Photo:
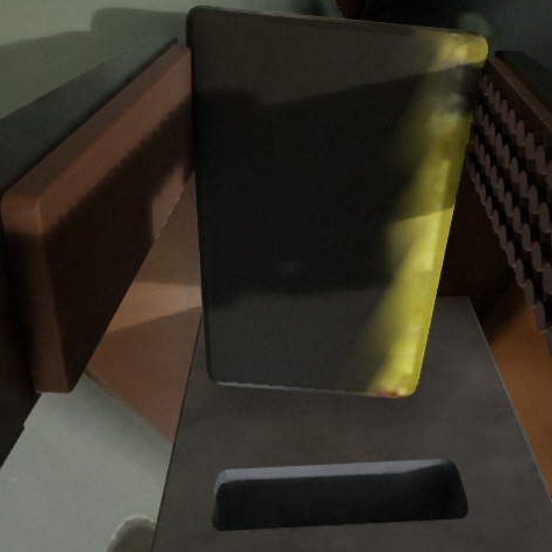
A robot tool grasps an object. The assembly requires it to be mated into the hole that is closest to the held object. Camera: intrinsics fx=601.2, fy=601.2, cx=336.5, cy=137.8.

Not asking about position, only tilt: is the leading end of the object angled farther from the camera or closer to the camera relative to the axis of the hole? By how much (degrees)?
Closer, 10°
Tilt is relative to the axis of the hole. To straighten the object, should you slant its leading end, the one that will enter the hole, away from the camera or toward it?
away
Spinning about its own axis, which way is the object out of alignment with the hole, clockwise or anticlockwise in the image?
It's out clockwise.
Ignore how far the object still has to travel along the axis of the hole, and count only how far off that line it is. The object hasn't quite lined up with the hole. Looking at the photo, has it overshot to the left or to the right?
It has overshot to the left.
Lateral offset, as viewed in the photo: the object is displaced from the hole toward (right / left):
Left
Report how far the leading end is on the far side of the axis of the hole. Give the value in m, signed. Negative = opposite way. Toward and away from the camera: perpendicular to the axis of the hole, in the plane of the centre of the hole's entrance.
0.0080
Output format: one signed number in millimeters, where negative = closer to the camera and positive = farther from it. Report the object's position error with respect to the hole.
8.0
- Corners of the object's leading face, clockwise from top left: (214, 367), (409, 380), (413, 403), (207, 389)
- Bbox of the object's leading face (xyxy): [207, 367, 413, 403]
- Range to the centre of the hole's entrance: 12.7 cm
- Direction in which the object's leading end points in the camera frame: [-0.08, 0.97, 0.23]
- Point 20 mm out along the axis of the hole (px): (341, 412)
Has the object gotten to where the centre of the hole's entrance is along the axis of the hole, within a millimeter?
No
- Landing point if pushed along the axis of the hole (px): (312, 454)
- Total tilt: 11°
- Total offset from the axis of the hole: 0.0096 m
